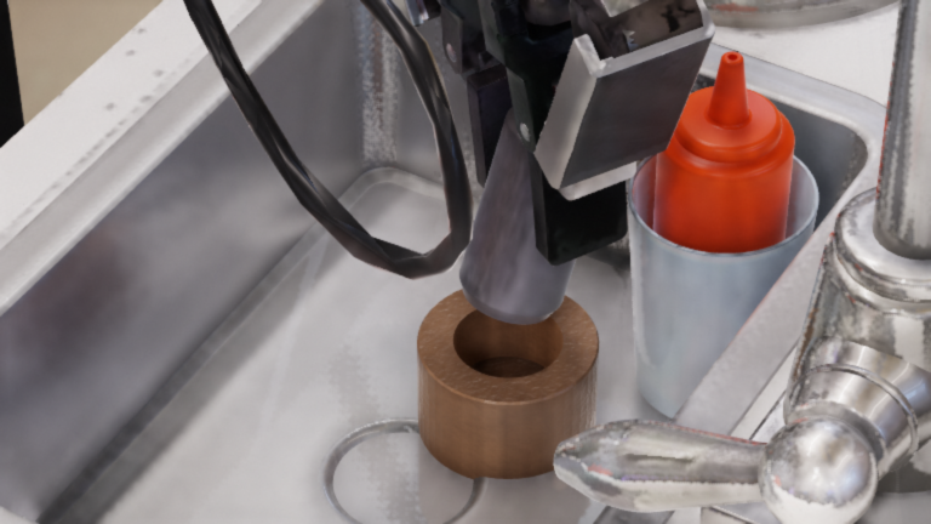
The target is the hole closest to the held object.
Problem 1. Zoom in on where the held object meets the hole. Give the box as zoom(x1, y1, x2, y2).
zoom(390, 150, 660, 420)
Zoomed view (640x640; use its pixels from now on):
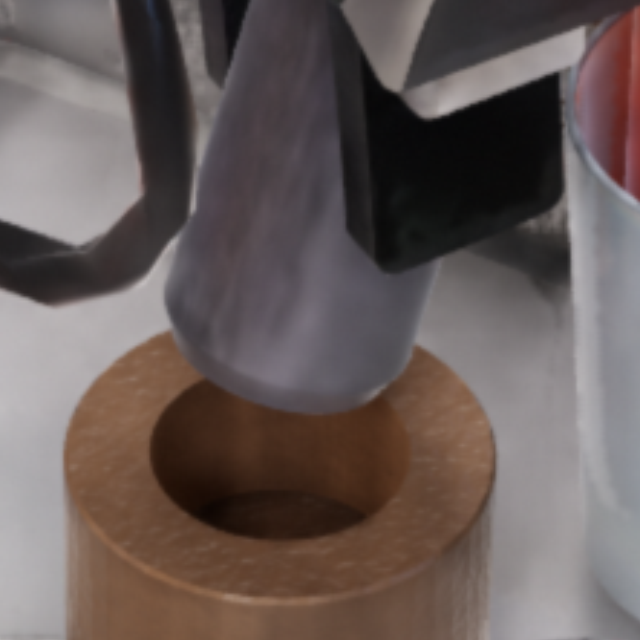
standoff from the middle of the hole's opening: 10.6 mm
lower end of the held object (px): [277, 351]
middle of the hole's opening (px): [280, 450]
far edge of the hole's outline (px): [281, 362]
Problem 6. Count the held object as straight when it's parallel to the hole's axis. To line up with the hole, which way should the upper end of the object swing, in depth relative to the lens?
Toward the lens
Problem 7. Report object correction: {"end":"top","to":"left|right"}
{"end":"top","to":"left"}
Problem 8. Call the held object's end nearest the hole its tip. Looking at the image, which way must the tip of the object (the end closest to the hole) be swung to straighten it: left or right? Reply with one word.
right
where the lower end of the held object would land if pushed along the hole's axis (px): [276, 423]
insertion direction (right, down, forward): [0.00, 0.75, 0.66]
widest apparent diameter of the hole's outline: 261 px
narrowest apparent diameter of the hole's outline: 177 px
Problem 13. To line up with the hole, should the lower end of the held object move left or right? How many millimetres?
right, 0.5 mm
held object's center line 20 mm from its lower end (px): [325, 198]
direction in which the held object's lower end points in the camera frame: [-0.25, 0.83, 0.50]
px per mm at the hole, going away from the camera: 6.2
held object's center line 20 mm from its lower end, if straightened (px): [279, 212]
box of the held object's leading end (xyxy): [167, 287, 387, 417]
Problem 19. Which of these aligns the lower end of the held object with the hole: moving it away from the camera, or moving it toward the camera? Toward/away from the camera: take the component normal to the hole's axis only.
toward
